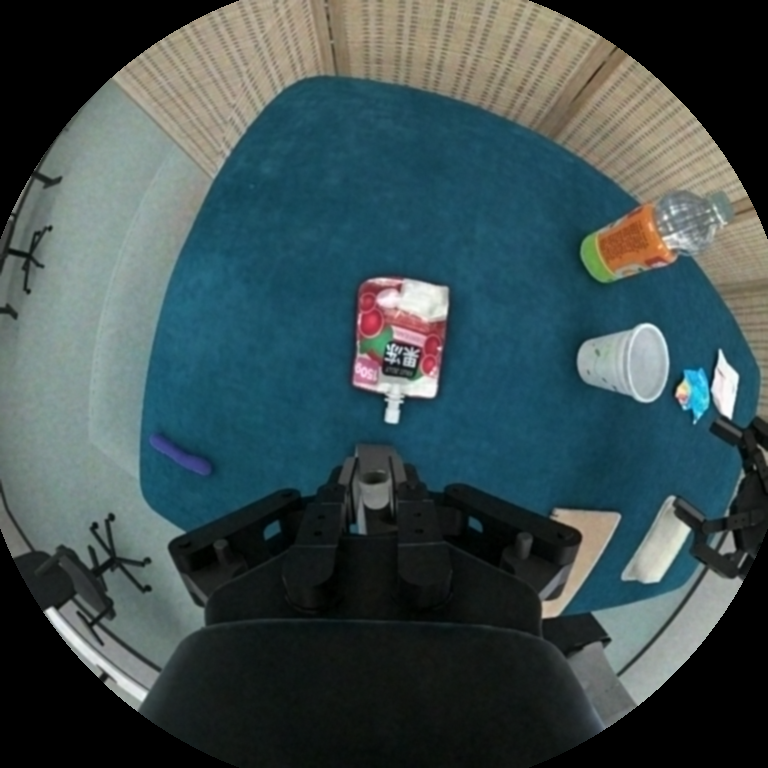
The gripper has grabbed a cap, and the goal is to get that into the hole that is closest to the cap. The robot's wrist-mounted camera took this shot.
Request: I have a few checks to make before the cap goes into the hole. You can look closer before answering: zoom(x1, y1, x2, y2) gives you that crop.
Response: zoom(310, 440, 430, 560)
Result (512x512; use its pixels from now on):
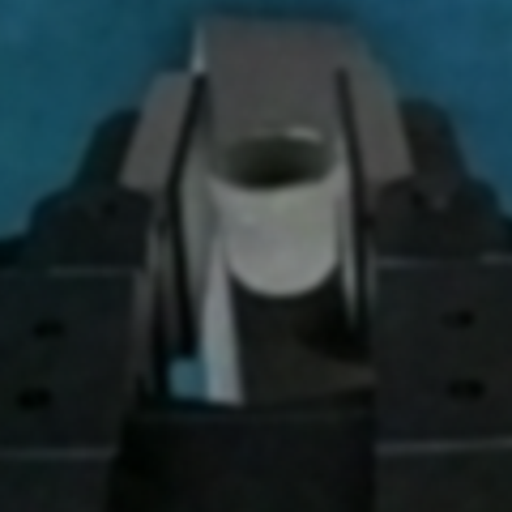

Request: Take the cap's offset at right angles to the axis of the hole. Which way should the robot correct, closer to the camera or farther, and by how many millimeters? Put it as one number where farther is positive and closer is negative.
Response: -4.1 mm

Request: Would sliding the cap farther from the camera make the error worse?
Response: Yes

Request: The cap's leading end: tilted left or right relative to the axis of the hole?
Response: Right

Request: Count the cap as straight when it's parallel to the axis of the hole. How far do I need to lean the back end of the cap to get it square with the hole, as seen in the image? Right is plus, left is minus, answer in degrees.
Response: 8°

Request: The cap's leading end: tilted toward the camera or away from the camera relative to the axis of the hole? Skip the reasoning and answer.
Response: Away

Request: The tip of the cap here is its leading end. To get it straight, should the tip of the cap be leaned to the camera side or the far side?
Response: Lean it 6° to the camera side.

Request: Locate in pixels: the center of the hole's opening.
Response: (365,323)

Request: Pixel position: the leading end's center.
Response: (283,268)

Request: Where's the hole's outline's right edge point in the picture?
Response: (445,330)

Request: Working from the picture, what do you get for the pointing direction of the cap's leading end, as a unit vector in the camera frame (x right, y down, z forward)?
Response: [0.06, 0.98, 0.17]

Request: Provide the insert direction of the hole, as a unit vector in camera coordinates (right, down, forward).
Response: [-0.09, 0.99, 0.08]

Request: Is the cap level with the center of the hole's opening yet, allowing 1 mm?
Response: No

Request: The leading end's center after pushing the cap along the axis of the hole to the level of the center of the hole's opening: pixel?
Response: (280,298)

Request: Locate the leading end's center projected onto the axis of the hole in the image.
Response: (369,292)
